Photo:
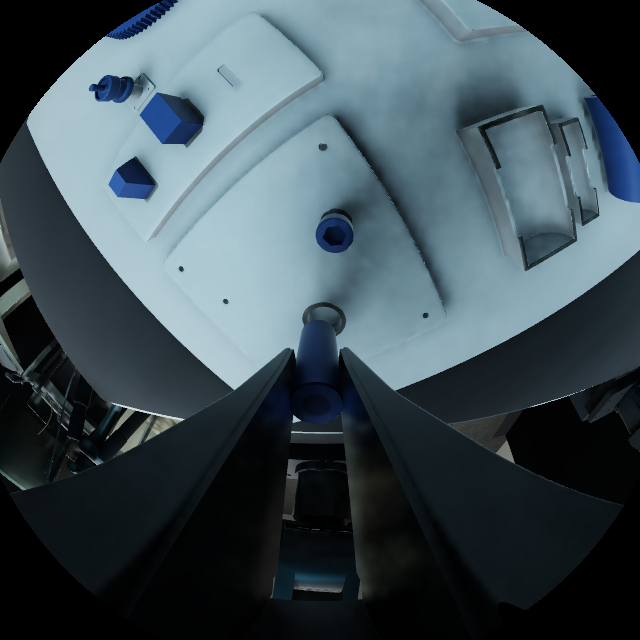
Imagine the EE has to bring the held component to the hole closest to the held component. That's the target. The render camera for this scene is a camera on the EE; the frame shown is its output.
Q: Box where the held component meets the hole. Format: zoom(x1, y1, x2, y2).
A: zoom(210, 280, 440, 510)
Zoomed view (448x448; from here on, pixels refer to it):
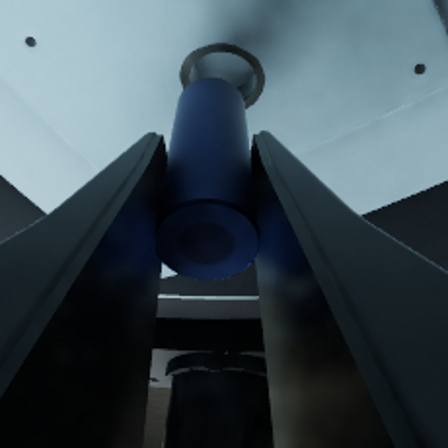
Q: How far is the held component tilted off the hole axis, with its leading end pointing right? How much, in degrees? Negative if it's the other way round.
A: -3.3
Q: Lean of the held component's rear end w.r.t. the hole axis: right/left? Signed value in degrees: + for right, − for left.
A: 3.3
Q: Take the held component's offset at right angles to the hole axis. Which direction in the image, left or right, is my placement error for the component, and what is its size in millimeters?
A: Left, 1.9 mm
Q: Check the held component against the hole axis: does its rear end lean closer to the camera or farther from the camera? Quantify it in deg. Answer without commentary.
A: 16.0° closer
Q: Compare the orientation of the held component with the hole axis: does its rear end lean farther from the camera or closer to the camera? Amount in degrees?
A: 16.0° closer
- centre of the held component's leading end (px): (210, 108)
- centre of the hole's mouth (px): (222, 80)
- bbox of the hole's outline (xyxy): [189, 52, 255, 105]
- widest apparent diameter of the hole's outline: 66 px
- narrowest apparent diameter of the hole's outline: 53 px
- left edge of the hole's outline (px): (189, 75)
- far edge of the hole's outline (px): (219, 105)
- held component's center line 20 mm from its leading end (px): (209, 148)
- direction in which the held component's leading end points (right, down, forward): [0.00, -0.34, 0.94]
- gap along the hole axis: 11.9 mm
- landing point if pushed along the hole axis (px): (215, 79)
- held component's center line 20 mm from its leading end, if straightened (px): (201, 169)
